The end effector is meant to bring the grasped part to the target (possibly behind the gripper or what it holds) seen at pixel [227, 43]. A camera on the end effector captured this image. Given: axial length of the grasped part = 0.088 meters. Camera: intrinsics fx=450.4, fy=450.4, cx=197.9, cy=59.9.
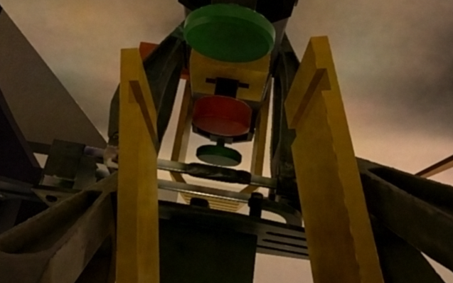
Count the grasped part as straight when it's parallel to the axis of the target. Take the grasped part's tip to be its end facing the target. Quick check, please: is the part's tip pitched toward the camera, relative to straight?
No
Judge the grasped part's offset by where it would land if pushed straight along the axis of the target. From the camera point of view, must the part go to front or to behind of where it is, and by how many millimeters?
To behind, 1.7 mm
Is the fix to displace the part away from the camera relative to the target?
Yes
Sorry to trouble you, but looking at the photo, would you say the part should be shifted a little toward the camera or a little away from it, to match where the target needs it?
away
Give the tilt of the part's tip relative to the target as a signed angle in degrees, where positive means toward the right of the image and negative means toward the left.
-13°
